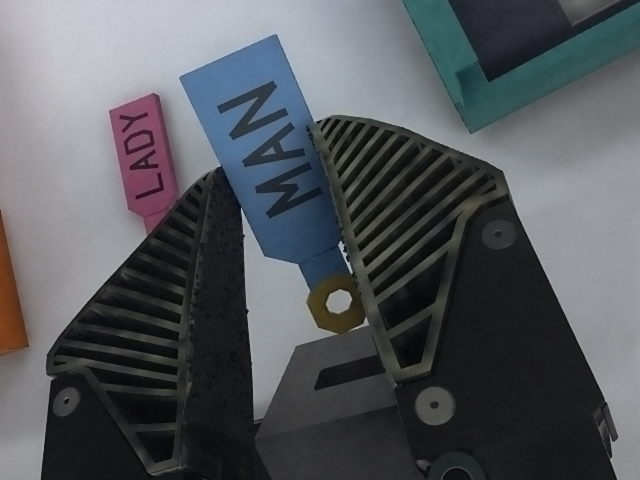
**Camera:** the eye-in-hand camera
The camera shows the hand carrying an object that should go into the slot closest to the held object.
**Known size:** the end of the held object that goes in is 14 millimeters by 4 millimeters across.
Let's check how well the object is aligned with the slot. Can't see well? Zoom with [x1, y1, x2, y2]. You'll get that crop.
[170, 80, 560, 470]
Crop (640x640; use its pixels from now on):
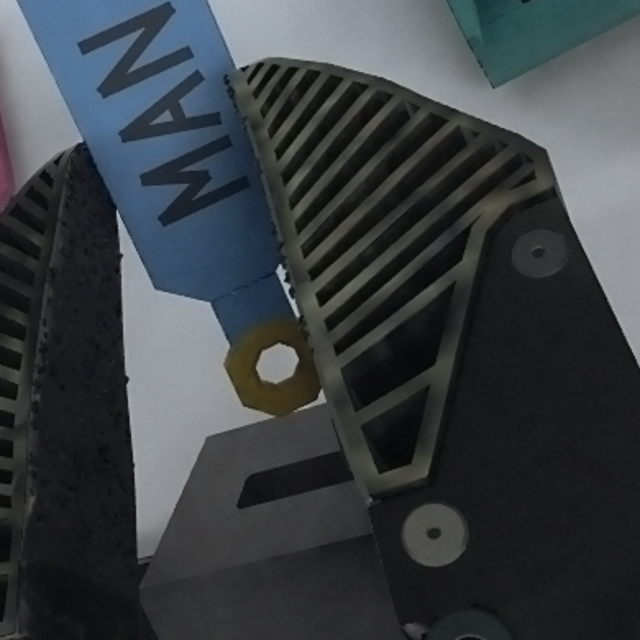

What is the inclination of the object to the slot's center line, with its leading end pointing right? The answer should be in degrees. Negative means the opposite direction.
1

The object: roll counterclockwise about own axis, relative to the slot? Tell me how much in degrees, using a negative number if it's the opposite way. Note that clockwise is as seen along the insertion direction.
23

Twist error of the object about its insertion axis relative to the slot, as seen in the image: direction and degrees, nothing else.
counterclockwise 23°

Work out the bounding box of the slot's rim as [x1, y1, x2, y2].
[234, 443, 367, 510]

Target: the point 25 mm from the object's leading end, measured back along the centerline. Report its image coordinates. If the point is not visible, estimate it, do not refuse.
[226, 252]

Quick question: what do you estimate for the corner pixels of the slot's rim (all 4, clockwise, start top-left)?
[247, 475], [367, 443], [361, 478], [234, 510]

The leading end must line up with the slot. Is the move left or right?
left

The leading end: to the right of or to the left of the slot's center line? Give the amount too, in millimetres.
3 mm right

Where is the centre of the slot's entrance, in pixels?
[301, 476]

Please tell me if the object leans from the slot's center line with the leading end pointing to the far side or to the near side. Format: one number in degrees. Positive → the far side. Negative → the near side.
1

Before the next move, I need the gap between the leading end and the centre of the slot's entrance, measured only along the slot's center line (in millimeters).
10

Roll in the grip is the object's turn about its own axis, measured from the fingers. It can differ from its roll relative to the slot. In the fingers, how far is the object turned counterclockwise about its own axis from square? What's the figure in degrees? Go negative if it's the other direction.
16

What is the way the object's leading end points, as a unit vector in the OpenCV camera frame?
[0.39, 0.88, 0.28]

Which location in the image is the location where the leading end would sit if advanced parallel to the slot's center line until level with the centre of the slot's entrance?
[322, 465]

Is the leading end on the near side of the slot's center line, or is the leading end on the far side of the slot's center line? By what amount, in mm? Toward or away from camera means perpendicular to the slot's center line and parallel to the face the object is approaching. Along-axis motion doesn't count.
0 mm

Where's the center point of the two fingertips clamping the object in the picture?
[159, 104]

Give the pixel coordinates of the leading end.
[296, 405]

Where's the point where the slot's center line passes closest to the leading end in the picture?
[274, 416]
